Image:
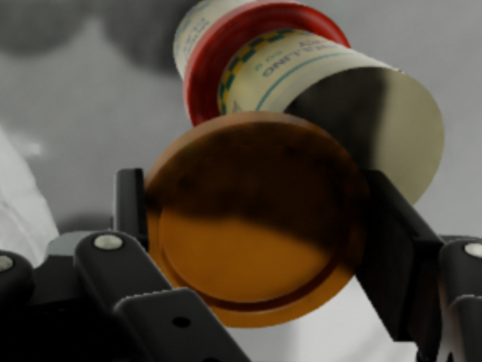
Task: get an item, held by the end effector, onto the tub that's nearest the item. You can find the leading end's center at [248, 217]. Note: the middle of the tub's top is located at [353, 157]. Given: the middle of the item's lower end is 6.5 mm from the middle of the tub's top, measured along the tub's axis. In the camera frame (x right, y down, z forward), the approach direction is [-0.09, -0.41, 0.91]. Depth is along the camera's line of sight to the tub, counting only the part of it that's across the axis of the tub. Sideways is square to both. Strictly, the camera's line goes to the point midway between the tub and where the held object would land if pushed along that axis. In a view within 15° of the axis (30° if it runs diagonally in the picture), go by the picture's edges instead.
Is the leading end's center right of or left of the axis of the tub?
left

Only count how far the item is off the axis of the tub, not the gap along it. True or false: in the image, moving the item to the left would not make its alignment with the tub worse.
False

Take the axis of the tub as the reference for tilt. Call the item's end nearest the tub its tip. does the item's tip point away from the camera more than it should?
yes

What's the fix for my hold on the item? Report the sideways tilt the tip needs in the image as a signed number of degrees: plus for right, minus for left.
-5°

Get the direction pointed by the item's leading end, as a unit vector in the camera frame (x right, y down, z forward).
[0.04, -0.41, 0.91]

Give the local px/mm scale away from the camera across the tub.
3.7

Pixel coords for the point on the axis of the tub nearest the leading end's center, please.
[366, 168]

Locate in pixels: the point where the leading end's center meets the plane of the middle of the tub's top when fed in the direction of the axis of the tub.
[240, 205]

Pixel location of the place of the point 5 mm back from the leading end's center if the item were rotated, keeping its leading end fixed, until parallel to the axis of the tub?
[255, 228]
